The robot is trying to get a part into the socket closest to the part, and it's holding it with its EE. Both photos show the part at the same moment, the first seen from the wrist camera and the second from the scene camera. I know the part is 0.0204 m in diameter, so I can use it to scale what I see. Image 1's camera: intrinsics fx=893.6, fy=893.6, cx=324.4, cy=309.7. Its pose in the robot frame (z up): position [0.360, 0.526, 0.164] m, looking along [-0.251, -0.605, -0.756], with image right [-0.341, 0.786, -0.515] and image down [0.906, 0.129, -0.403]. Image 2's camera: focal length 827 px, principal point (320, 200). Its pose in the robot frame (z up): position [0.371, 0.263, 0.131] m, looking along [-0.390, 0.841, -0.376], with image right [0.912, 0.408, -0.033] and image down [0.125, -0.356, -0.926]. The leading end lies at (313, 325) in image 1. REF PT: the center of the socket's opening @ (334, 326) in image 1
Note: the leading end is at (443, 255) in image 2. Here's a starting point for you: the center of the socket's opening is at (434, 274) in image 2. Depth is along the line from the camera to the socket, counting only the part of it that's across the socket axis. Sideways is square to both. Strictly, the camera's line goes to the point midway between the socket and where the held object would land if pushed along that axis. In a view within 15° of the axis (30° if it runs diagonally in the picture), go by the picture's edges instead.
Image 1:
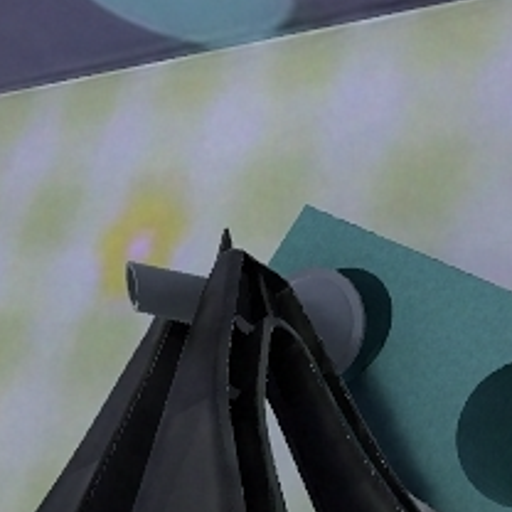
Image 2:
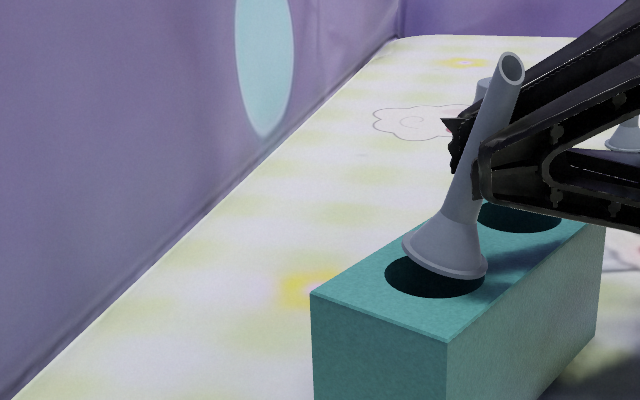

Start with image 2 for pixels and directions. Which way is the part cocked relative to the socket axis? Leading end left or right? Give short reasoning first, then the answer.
Leading end at (443, 255)
30 mm back along its center line: (487, 136)
If it were straight, that would be at (447, 131)
The difference has a component of 40.3 px right
At about 4.69 px/mm, that's 40.3 / 4.69 = 8.6 mm
Its tail end leans asin(8.6 / 30) = 17° that way, so its leading end points left
Answer: Left
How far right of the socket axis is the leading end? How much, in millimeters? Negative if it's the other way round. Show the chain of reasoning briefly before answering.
Leading end at (443, 255), socket at (434, 274)
Gap along the axis ≈ 5.3 mm
Pushed straight in, it lands at (443, 276)
Its miss has a component of 9.1 px right
Scale that way ≈ 4.33 px/mm
Offset = 9.1 / 4.33 = 2.1 mm
Answer: 2.1
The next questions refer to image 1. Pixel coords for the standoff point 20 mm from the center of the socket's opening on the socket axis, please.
(271, 277)
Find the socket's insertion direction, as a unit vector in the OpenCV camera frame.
[0.52, 0.40, 0.76]
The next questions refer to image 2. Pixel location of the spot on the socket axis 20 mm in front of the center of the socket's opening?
(435, 194)
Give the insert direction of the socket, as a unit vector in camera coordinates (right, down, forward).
[0.03, 0.93, 0.38]
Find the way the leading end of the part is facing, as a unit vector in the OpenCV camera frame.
[-0.25, 0.89, 0.39]
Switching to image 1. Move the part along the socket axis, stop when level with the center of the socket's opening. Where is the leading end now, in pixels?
(329, 337)
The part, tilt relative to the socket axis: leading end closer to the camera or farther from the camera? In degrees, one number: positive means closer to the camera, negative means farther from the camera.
-11
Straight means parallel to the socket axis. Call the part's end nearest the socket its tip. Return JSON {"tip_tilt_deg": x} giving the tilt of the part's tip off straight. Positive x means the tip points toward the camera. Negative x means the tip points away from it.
{"tip_tilt_deg": -11}
